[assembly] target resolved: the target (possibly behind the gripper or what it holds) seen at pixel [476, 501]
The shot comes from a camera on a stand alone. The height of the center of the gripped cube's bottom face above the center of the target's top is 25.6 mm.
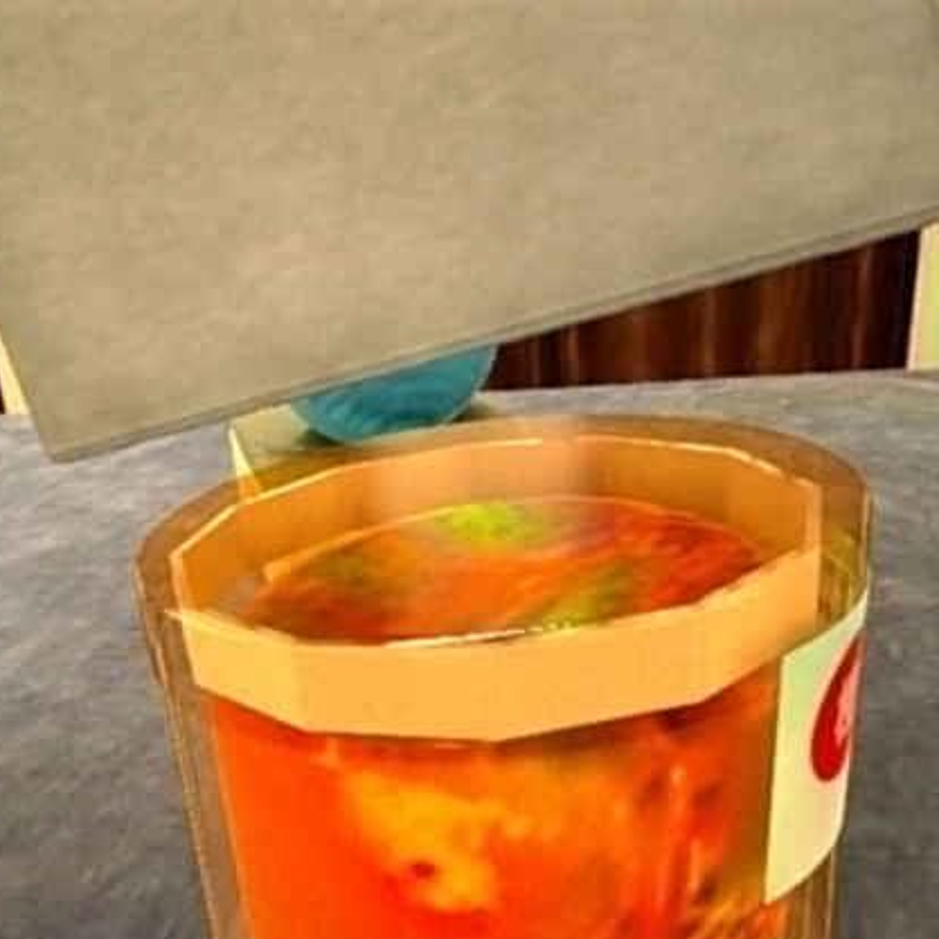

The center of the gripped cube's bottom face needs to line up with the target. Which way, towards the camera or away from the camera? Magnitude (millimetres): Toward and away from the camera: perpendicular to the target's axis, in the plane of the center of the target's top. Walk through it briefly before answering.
Lower end at (484, 294), target at (476, 501)
Gap along the axis ≈ 25.6 mm
Pushed straight on, it lands at (498, 534)
Its miss has a component of 34.6 px towards the camera
Scale that way ≈ 2.62 px/mm
Offset = 34.6 / 2.62 = 13.2 mm
Final answer: away, 13.2 mm
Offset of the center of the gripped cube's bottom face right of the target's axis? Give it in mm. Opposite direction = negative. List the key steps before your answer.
Lower end at (484, 294), target at (476, 501)
Gap along the axis ≈ 25.6 mm
Pushed straight on, it lands at (498, 534)
Its miss has a component of 20.3 px right
Scale that way ≈ 8.83 px/mm
Offset = 20.3 / 8.83 = 2.3 mm
Final answer: 2.3
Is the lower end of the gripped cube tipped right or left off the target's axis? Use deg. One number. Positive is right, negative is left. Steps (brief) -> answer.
Lower end at (484, 294)
20 mm back along its center line: (436, 85)
If it were straight, that would be at (470, 75)
The difference has a component of 34.7 px left
At about 10.79 px/mm, that's 34.7 / 10.79 = 3.2 mm
Its upper end leans asin(3.2 / 20) = 9° that way, so its lower end points right
Final answer: 9
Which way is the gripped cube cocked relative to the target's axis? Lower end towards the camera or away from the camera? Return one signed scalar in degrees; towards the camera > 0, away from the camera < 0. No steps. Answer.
1
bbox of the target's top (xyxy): [132, 411, 872, 641]
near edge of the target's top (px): (481, 639)
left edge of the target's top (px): (139, 536)
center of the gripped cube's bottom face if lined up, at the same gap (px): (460, 280)
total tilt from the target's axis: 9 degrees
